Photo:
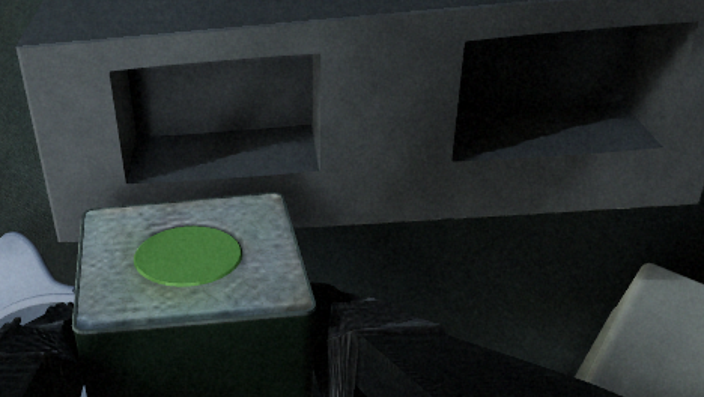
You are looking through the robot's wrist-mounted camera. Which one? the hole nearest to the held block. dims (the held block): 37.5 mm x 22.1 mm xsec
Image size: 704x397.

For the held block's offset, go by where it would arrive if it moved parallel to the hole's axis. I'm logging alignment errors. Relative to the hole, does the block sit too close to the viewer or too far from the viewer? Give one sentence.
It sits too far from the viewer.
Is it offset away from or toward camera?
Away
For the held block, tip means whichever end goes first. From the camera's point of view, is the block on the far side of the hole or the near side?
The far side
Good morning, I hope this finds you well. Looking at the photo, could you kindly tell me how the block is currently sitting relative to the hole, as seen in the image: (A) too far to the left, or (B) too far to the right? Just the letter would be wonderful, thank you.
A
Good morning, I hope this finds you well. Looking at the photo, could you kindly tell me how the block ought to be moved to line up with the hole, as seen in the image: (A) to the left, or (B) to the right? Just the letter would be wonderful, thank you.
B
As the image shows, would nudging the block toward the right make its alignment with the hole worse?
No
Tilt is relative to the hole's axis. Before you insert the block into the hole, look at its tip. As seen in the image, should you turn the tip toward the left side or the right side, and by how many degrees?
The right side, 5.9 degrees
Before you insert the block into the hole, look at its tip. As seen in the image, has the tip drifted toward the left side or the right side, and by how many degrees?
The left side, 5.9 degrees
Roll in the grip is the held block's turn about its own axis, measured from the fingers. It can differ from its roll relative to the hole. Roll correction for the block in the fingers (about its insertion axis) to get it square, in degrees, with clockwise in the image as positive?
3.1°
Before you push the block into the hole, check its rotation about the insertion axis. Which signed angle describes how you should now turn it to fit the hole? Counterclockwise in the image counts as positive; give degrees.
+1.5°
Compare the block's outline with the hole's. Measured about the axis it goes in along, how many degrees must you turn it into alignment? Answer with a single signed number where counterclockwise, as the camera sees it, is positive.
+1.5 degrees
